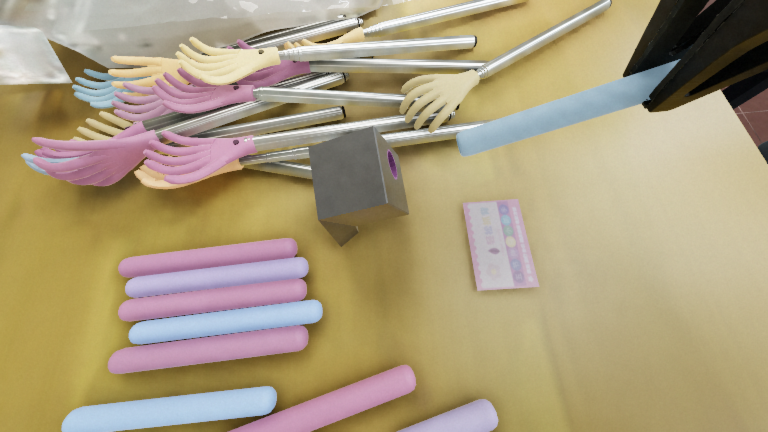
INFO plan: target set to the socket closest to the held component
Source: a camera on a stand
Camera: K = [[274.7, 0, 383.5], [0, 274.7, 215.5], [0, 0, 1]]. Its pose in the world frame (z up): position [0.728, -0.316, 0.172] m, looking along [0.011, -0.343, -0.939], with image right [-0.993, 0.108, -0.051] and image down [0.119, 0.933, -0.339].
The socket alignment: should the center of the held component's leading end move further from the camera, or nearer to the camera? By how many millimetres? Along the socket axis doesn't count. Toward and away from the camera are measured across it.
Unclear from this view: probably between 4.0 mm nearer and 7.0 mm further. A closer look or another angle would help.
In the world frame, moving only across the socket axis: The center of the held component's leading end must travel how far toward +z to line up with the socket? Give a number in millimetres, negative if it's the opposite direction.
1.9
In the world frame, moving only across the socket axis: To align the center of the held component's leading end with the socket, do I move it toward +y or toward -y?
+y
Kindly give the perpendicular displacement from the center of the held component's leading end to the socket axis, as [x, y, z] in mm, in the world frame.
[0.6, 1.4, 1.9]
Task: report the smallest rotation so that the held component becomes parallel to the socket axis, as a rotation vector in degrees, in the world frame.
[-1, 2, -3]
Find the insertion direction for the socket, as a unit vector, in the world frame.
[0.96, 0.00, -0.28]
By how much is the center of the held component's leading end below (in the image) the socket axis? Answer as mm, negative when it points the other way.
-0.2
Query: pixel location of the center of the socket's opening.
[392, 164]
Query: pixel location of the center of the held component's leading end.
[458, 145]
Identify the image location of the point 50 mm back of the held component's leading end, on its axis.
[569, 110]
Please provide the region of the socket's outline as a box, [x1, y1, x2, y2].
[387, 151, 396, 177]
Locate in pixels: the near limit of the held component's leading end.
[459, 145]
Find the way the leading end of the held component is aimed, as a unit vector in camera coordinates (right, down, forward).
[-0.94, 0.26, 0.23]
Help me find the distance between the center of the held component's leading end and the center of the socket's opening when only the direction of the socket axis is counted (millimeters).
34.0 mm
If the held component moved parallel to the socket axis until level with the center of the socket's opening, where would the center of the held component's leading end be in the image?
[393, 163]
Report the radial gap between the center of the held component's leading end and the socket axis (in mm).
2.5 mm
